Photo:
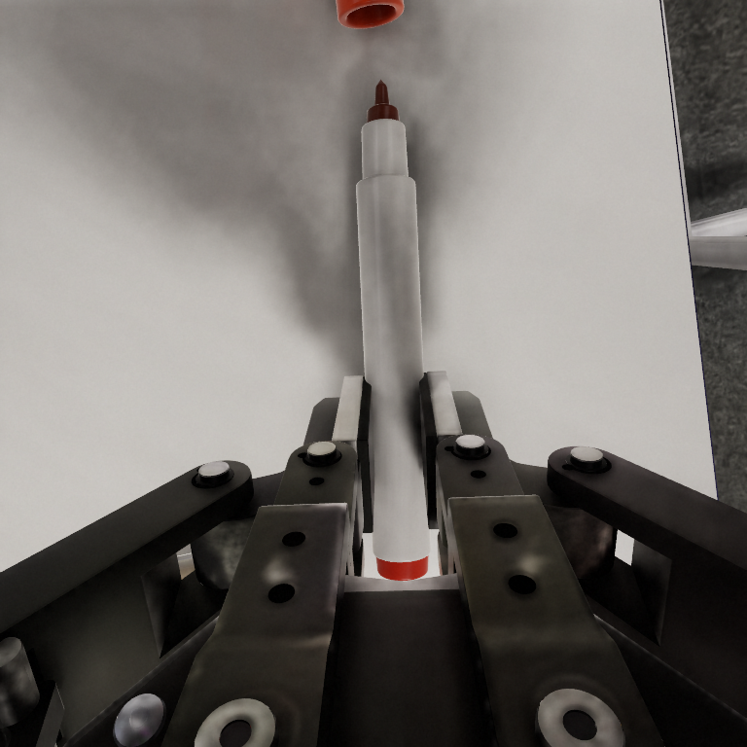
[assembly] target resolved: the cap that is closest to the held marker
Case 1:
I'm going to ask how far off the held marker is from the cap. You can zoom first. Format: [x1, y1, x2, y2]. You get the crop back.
[260, 0, 480, 220]
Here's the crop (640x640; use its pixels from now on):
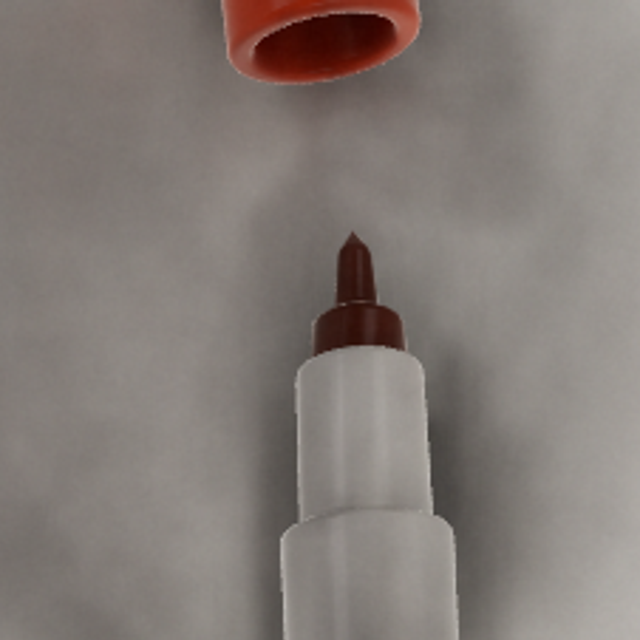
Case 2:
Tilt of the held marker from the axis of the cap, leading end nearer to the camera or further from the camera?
further
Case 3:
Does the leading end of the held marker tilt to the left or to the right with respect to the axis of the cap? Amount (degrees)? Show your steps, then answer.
Leading end at (353, 230)
30 mm back along its center line: (368, 580)
If it were straight, that would be at (400, 590)
The difference has a component of 29.3 px to the left
At about 11.29 px/mm, that's 29.3 / 11.29 = 2.6 mm
Its back end leans asin(2.6 / 30) = 5° that way, so its leading end points to the right
Final answer: 5° right
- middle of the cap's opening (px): (324, 47)
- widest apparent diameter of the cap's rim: 142 px
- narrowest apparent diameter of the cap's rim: 55 px
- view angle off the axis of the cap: 71°
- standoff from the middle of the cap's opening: 14.3 mm
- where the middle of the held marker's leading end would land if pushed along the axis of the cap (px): (328, 44)
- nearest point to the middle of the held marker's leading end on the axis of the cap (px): (349, 232)
